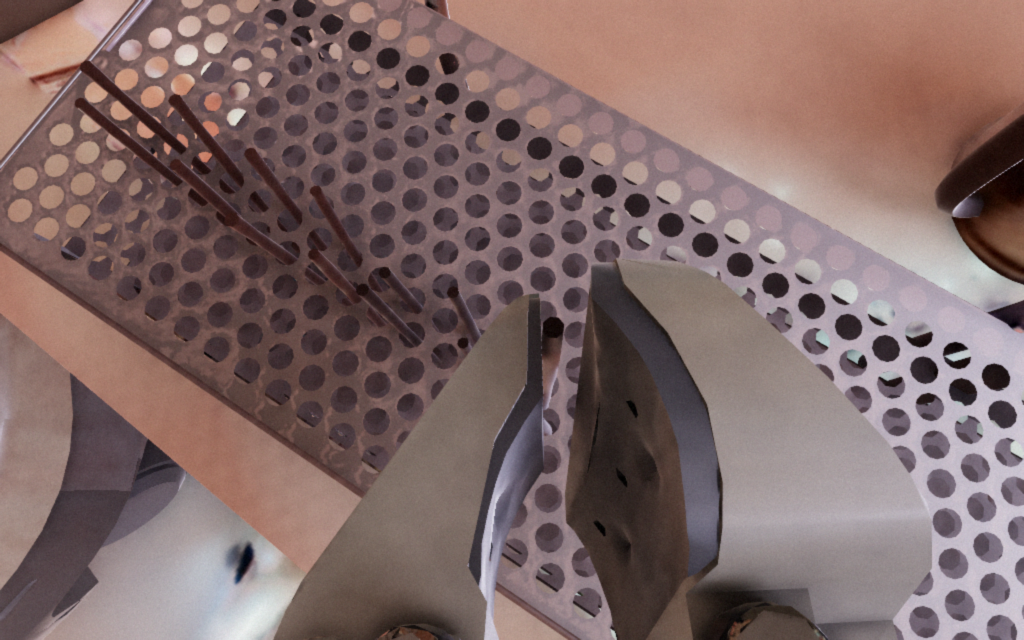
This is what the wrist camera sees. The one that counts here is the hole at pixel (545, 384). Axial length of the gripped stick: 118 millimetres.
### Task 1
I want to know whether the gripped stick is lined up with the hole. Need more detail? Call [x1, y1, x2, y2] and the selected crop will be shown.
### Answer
[490, 340, 610, 460]
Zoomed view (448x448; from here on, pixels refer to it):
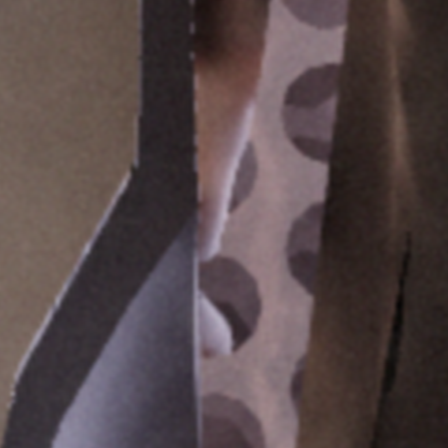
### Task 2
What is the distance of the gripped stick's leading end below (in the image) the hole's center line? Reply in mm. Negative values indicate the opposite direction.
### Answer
6.3
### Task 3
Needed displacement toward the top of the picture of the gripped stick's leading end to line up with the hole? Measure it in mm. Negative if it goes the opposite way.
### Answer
6.3
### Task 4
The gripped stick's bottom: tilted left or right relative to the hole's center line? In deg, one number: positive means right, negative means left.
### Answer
-0.3
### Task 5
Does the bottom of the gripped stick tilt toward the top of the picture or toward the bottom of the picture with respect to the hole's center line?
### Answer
up
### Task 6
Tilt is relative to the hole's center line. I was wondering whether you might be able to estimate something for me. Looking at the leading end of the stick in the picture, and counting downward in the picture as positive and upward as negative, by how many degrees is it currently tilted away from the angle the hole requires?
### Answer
-1.6°
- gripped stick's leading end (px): [198, 241]
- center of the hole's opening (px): [206, 167]
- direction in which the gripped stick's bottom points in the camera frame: [0.03, 0.20, 0.98]
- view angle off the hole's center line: 7.7 degrees
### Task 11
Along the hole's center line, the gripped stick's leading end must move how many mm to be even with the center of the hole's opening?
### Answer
Hard to tell when looking along the axis: about 0 to 8 mm. A look from the side would help.
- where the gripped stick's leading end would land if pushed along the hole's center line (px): [198, 247]
